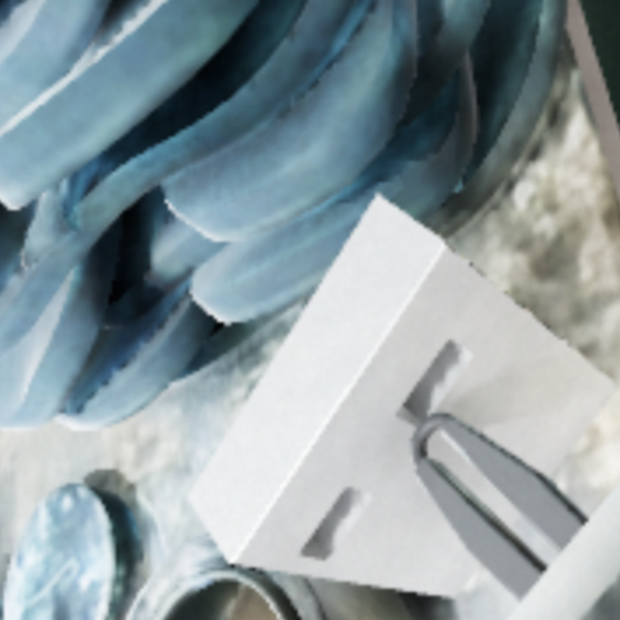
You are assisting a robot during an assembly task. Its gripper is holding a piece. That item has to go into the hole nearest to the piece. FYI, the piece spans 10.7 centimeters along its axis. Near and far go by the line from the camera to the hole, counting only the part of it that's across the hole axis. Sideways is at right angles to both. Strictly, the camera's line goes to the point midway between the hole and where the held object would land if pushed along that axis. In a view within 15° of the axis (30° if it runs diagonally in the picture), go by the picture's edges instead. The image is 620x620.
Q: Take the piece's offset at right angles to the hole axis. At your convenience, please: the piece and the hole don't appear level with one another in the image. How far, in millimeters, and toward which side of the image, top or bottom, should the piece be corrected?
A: Toward the top, 9.2 mm

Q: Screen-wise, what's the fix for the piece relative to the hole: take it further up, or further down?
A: Take it further up on the screen.

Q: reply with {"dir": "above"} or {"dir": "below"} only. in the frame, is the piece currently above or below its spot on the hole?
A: {"dir": "below"}

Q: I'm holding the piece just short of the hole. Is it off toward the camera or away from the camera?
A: It's off away from the camera.

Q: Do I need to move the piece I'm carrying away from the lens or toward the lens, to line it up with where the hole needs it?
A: I need to move it toward the lens.
